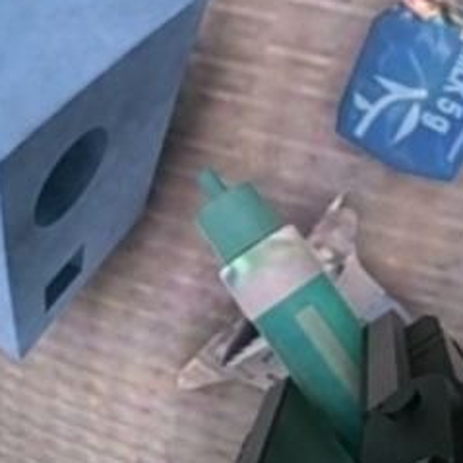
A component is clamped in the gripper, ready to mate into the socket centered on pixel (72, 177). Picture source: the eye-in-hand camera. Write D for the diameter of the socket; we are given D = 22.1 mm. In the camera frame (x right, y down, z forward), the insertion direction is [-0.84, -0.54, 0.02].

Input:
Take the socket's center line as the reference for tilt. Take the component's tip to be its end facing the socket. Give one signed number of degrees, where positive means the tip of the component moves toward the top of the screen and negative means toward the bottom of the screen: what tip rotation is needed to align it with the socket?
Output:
-23
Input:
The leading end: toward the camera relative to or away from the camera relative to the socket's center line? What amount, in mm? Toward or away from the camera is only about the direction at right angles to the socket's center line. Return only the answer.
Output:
Away, 11 mm
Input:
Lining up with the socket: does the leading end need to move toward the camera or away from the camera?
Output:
Toward
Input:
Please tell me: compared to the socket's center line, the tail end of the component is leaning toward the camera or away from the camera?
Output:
Toward
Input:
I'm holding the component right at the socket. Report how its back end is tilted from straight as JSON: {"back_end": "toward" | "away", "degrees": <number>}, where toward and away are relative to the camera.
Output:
{"back_end": "toward", "degrees": 6}
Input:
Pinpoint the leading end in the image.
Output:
(202, 170)
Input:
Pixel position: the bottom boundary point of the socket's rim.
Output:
(40, 227)
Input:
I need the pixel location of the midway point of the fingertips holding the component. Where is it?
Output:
(360, 400)
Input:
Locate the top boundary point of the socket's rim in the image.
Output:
(105, 128)
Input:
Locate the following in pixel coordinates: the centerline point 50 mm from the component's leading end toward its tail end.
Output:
(348, 380)
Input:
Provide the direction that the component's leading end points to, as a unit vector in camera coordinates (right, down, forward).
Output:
[-0.57, -0.80, 0.18]
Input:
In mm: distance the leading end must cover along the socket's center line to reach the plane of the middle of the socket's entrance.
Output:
18 mm
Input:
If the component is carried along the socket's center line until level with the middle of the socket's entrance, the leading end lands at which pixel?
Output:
(130, 122)
